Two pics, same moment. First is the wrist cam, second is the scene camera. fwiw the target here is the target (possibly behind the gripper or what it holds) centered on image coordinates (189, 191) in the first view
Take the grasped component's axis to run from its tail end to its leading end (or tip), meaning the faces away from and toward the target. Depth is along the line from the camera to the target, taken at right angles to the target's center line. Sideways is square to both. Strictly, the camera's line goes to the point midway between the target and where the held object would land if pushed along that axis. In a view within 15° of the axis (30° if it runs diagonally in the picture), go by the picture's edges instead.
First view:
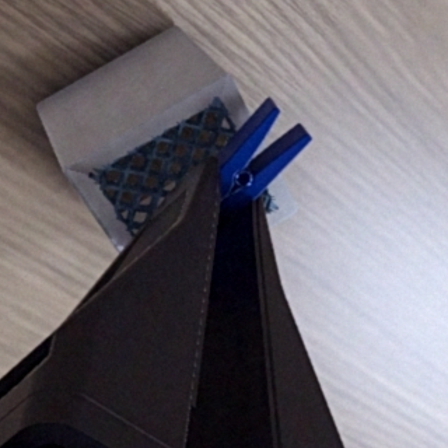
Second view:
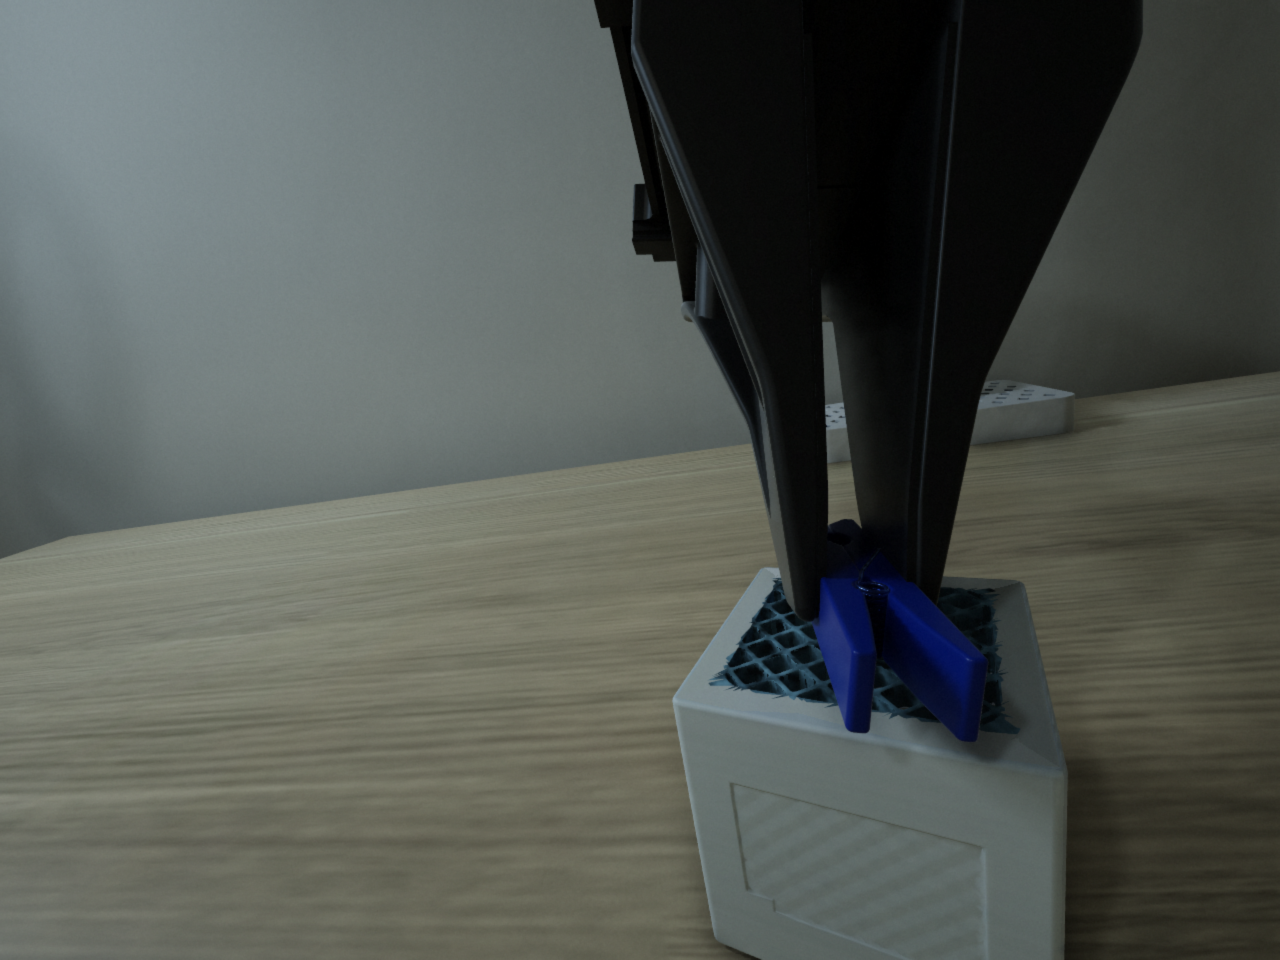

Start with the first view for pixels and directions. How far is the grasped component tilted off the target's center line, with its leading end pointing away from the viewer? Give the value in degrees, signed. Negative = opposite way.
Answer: 8.0
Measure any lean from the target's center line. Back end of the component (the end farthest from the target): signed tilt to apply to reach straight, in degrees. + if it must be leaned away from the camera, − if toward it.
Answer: 8.0°
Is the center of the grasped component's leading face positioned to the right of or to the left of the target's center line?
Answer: Right
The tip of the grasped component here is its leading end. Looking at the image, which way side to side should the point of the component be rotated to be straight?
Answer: Left
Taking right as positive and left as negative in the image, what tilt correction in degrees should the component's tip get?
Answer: -6.8°
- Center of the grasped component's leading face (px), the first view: (215, 189)
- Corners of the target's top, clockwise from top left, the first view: (59, 169), (229, 69), (301, 210), (151, 303)
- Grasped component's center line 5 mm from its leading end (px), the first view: (219, 198)
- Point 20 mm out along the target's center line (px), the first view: (218, 234)
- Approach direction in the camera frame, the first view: [-0.40, -0.41, 0.82]
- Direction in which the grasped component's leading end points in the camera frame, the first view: [-0.24, -0.37, 0.90]
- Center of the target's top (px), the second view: (861, 635)
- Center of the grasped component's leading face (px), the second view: (849, 625)
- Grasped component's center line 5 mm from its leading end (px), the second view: (852, 587)
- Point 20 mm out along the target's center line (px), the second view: (850, 491)
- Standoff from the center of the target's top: 4.1 mm
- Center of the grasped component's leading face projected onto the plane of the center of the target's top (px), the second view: (852, 654)
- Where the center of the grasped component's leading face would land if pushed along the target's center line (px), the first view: (209, 181)
